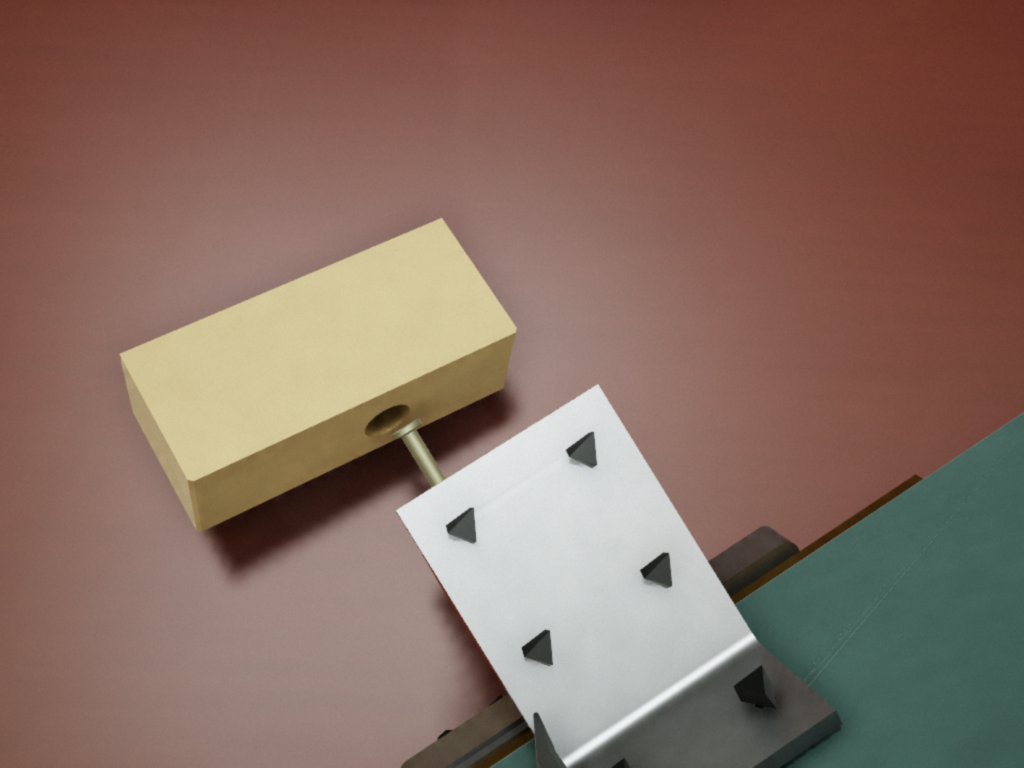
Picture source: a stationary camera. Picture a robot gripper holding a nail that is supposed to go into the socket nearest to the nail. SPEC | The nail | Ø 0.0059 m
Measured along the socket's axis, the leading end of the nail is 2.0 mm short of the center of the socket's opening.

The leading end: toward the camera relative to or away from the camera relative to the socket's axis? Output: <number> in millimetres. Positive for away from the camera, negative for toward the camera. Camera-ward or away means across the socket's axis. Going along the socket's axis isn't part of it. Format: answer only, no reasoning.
1.9
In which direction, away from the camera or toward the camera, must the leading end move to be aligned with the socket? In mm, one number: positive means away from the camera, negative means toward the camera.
-1.9
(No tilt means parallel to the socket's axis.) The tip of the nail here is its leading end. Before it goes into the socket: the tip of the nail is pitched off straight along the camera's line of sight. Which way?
Toward the lens
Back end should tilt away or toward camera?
toward
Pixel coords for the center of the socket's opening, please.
(387, 420)
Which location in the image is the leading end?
(404, 427)
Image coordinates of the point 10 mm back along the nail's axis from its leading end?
(434, 475)
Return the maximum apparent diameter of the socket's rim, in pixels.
51 px
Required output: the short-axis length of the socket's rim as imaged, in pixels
20 px
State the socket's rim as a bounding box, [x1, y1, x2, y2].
[364, 404, 409, 436]
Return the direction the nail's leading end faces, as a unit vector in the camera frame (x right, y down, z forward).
[-0.52, -0.85, -0.05]
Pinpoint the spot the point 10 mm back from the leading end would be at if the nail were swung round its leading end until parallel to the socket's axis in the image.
(432, 472)
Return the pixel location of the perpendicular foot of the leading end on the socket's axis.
(392, 429)
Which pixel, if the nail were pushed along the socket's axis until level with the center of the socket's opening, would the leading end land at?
(399, 418)
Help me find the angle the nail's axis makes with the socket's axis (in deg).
25°
